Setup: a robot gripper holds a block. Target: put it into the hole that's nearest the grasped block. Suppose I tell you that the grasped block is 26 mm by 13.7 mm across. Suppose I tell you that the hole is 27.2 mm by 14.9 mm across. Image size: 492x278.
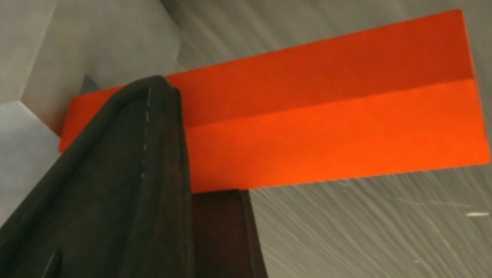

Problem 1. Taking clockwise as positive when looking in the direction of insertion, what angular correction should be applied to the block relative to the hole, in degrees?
4°
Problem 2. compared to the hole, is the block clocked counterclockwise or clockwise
counterclockwise
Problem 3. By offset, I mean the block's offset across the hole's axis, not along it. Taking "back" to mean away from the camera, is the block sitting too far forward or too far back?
too far forward
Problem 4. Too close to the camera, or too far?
Too close.
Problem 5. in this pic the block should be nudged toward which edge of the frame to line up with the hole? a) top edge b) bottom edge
a
